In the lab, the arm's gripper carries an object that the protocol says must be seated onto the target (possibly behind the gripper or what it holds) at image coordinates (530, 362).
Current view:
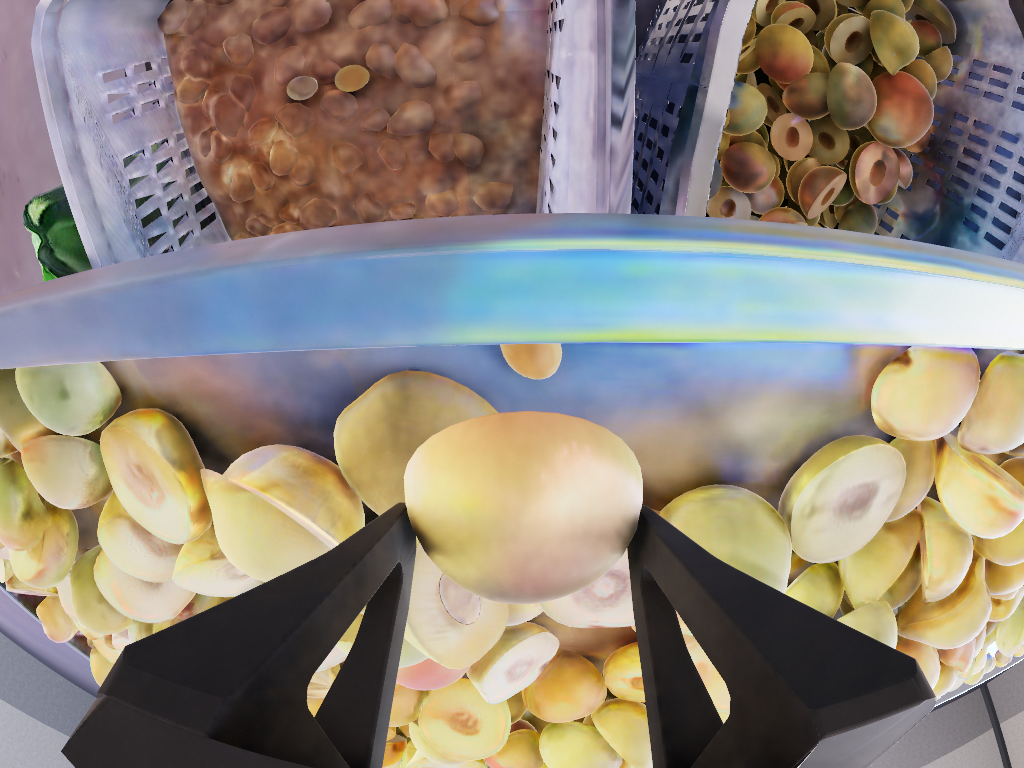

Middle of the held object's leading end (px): (524, 492)
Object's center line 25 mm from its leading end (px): (524, 590)
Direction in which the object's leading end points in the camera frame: [0.02, -0.68, 0.73]
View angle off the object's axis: 56°
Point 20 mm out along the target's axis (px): (531, 405)
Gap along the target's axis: 46.4 mm
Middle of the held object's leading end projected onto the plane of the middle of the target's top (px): (524, 372)
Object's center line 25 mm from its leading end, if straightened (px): (524, 586)

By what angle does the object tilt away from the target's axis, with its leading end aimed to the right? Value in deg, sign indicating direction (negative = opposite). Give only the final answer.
0

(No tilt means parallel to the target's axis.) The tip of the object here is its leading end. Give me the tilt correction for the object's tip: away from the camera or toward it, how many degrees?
Away from the camera, 5°

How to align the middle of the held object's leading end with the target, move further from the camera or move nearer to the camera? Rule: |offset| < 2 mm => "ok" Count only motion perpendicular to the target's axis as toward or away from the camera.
Nearer

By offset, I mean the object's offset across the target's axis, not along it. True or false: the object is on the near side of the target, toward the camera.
False

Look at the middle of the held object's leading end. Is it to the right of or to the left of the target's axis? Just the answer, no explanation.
Left
